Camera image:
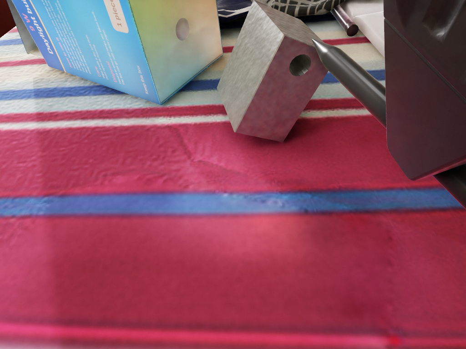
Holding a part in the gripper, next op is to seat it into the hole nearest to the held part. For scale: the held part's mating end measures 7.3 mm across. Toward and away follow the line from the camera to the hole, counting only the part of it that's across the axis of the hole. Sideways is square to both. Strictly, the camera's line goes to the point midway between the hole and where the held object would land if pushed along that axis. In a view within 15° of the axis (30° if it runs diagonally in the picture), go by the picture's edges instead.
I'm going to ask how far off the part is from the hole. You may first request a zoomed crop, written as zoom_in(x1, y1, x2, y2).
zoom_in(260, 0, 390, 130)
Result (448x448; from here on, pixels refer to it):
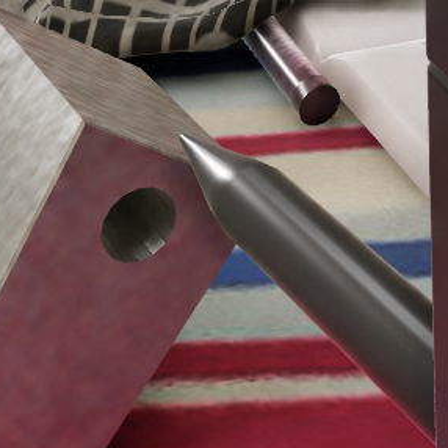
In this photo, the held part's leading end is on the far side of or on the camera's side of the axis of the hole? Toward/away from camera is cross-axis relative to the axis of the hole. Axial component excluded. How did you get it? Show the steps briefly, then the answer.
Leading end at (182, 137), hole at (138, 225)
Gap along the axis ≈ 0.3 mm
Pushed straight in, it lands at (181, 136)
Its miss has a component of 33.9 px towards the camera
Scale that way ≈ 7.27 px/mm
Offset = 33.9 / 7.27 = 4.7 mm
Answer: camera's side
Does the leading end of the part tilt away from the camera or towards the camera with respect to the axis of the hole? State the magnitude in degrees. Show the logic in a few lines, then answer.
Leading end at (182, 137)
30 mm back along its center line: (324, 269)
If it were straight, that would be at (318, 275)
The difference has a component of 0.5 px towards the camera
At about 7.93 px/mm, that's 0.5 / 7.93 = 0.1 mm
Its rear end leans asin(0.1 / 30) = 0° that way
Answer: 0 degrees
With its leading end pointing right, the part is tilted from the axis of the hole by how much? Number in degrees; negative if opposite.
-1
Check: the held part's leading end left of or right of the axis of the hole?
right
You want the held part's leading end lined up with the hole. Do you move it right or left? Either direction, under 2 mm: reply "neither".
left
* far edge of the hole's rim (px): (160, 248)
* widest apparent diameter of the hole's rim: 86 px
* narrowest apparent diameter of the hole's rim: 63 px
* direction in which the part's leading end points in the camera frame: [-0.25, -0.69, 0.68]
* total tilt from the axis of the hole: 1 degree
